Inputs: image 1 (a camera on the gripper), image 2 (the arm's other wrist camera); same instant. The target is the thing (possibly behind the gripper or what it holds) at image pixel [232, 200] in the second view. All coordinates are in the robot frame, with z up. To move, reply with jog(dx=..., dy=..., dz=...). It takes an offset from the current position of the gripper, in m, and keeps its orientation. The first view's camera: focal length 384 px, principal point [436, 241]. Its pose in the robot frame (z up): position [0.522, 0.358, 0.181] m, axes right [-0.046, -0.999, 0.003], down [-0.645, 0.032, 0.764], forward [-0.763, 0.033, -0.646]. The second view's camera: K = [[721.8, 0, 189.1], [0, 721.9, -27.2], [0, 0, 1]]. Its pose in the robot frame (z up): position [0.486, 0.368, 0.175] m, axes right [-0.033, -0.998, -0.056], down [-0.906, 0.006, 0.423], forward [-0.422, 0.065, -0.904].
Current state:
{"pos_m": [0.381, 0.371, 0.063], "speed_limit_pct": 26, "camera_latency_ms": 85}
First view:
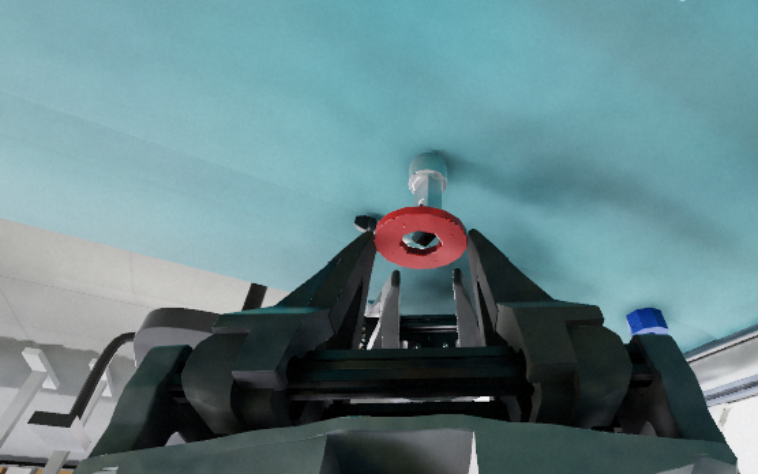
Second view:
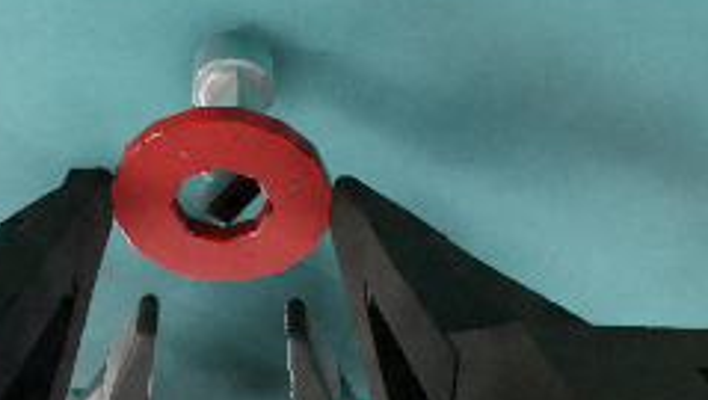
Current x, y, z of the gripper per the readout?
[0.381, 0.371, 0.063]

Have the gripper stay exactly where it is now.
jog(dx=0.000, dy=0.000, dz=0.000)

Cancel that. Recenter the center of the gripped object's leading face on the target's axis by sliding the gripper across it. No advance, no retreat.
jog(dx=-0.007, dy=-0.002, dz=0.000)
